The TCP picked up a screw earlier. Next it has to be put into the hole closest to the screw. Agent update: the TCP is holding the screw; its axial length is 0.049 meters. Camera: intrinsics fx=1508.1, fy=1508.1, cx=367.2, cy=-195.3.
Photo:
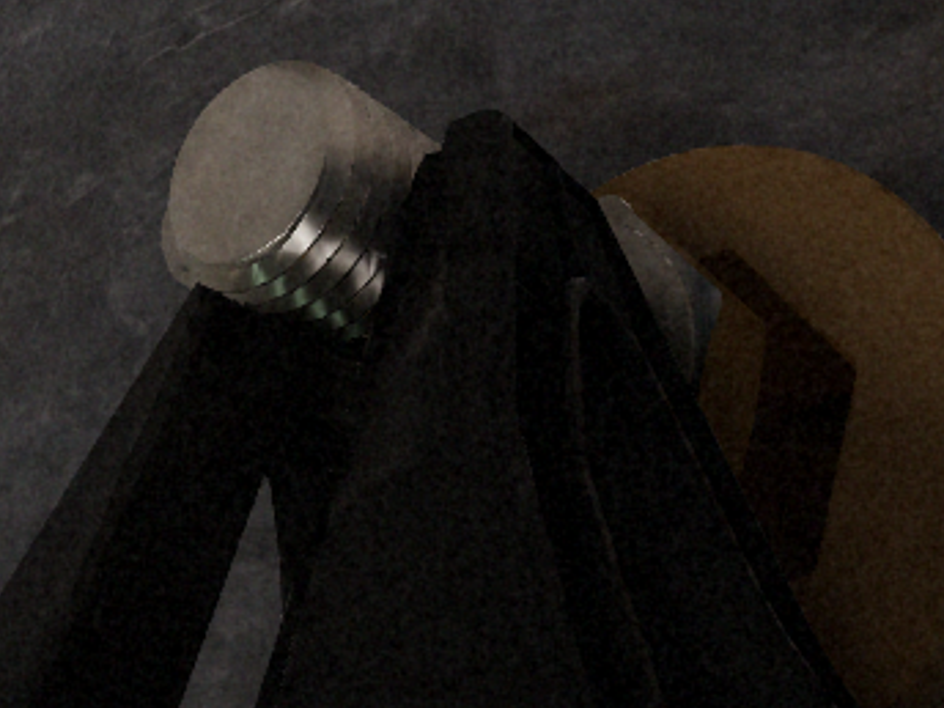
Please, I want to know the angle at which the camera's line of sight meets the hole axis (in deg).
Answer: 35
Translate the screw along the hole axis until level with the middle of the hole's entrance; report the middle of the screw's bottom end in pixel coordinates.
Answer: (634, 397)
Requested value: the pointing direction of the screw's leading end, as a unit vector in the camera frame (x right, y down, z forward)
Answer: [0.60, 0.53, 0.60]
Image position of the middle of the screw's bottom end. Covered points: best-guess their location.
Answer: (626, 390)
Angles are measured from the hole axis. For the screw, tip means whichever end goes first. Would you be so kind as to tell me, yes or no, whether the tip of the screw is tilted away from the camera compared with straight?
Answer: Yes
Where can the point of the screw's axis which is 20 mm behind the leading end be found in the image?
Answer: (495, 311)
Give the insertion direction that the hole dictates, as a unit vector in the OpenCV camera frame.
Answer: [0.59, 0.61, 0.53]
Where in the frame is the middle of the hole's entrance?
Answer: (682, 428)
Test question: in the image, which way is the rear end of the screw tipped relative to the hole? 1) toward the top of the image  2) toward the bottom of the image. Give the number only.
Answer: 2
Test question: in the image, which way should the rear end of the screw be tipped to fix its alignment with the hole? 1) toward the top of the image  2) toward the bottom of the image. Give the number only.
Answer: 1
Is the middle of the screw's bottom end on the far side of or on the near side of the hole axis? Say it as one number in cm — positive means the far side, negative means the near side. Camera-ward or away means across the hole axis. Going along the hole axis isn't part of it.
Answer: 0.54
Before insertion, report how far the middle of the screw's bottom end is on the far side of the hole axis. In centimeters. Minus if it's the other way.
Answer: 0.54
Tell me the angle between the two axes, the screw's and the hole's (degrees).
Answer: 6
